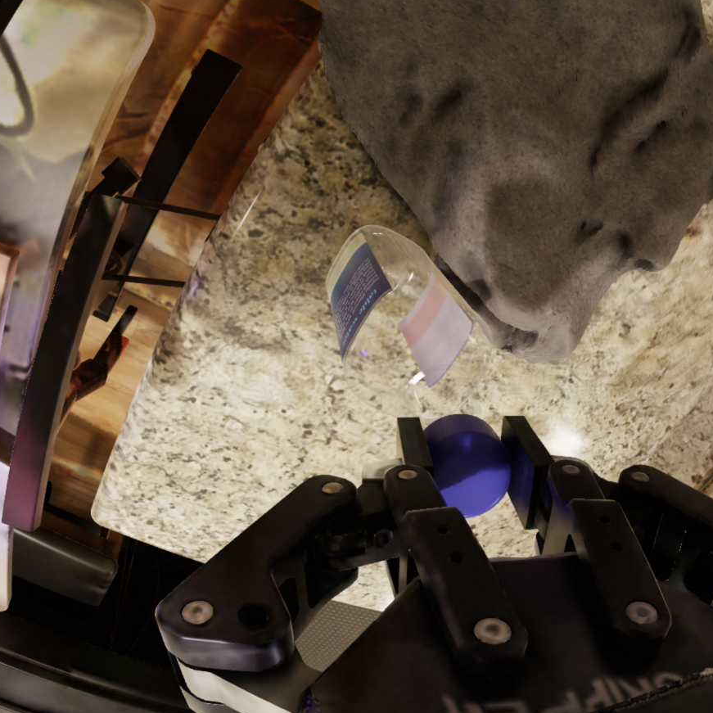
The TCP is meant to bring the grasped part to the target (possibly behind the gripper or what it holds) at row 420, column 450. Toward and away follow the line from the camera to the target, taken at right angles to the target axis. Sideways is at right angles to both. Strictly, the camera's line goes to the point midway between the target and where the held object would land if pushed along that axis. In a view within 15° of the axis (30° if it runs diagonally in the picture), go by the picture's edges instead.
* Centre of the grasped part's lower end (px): (456, 456)
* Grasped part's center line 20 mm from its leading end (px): (468, 481)
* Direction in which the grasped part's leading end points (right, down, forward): [-0.04, -0.27, 0.96]
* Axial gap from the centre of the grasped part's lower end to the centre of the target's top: 19 mm
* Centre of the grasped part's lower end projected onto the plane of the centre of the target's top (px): (442, 423)
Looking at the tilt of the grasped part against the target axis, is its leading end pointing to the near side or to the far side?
Far side
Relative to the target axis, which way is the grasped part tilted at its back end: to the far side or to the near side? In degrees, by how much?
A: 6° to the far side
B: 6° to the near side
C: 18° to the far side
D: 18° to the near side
D
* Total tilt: 18°
